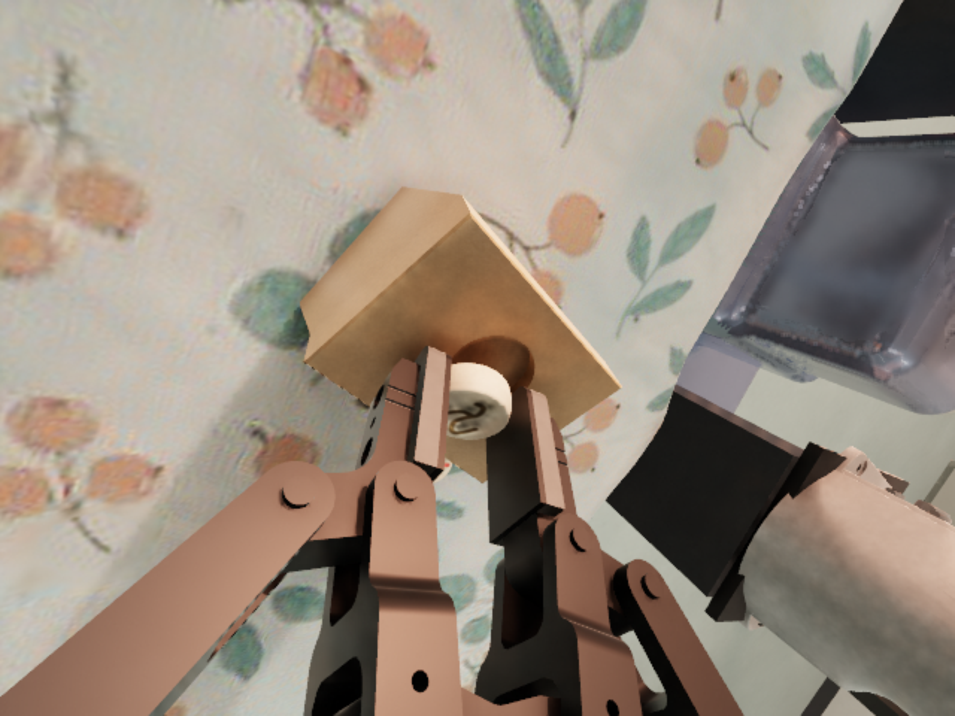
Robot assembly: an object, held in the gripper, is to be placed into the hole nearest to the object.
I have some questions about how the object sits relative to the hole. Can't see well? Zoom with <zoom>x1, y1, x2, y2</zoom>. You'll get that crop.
<zoom>320, 250, 540, 470</zoom>
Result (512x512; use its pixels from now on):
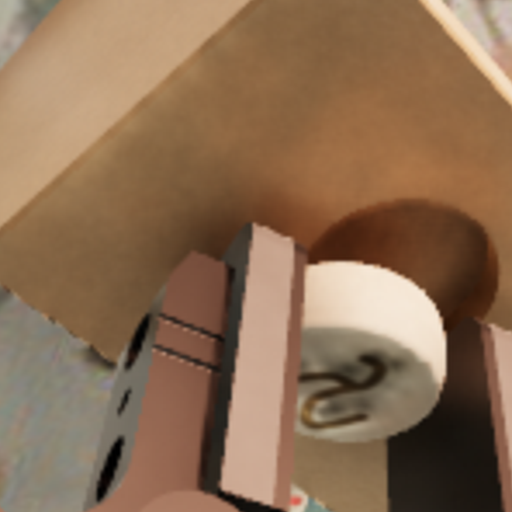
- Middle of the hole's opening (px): (397, 288)
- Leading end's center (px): (347, 322)
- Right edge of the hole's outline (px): (498, 260)
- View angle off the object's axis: 51 degrees
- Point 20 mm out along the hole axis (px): (431, 394)
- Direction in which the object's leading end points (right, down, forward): [0.05, -0.73, 0.68]
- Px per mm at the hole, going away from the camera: 6.1
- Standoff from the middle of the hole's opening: 5.6 mm
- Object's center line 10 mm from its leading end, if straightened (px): (360, 376)
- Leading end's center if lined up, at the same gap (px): (406, 316)
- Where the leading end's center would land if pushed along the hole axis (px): (340, 294)
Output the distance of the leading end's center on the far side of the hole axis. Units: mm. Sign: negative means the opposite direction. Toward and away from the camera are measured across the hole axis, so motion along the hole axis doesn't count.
-1.6
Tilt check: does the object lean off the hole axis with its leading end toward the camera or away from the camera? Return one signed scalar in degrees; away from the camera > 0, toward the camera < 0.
-9
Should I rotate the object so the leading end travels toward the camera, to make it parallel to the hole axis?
No
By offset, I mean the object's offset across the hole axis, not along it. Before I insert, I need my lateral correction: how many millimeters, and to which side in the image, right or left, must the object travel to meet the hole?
7.3 mm, right
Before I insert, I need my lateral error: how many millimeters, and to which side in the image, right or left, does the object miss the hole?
7.3 mm, left
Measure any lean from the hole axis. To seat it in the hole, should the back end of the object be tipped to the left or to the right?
right
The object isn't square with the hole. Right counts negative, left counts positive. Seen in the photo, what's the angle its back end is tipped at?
15°
